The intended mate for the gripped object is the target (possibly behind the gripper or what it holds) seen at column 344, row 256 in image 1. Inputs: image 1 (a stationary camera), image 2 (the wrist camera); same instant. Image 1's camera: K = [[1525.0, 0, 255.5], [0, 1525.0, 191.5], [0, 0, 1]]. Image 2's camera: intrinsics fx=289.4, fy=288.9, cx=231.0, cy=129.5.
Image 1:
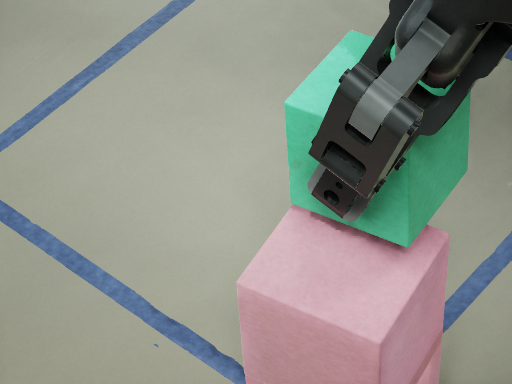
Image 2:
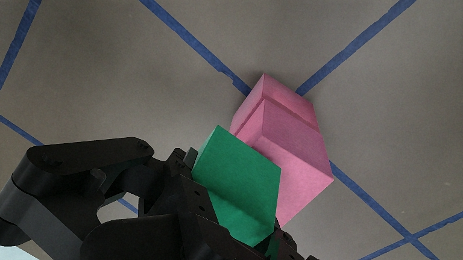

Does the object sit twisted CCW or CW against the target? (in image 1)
It sits twisted 2.0° CW.

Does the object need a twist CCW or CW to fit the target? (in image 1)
It needs a 2.0° twist CCW.

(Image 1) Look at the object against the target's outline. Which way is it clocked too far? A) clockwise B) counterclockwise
A

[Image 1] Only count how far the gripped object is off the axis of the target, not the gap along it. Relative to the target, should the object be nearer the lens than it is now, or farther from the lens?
Nearer

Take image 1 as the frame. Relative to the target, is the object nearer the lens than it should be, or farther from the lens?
Farther

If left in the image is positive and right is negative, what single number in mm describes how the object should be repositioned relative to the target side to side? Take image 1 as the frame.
+12.8 mm

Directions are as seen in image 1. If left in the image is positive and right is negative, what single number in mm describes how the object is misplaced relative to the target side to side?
-12.8 mm

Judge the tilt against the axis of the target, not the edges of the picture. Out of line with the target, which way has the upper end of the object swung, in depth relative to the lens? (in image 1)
Away from the lens

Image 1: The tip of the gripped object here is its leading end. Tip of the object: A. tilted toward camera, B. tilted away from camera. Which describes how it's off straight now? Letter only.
A

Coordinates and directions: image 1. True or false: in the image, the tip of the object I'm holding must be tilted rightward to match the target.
False

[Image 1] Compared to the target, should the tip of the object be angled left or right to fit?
Left.
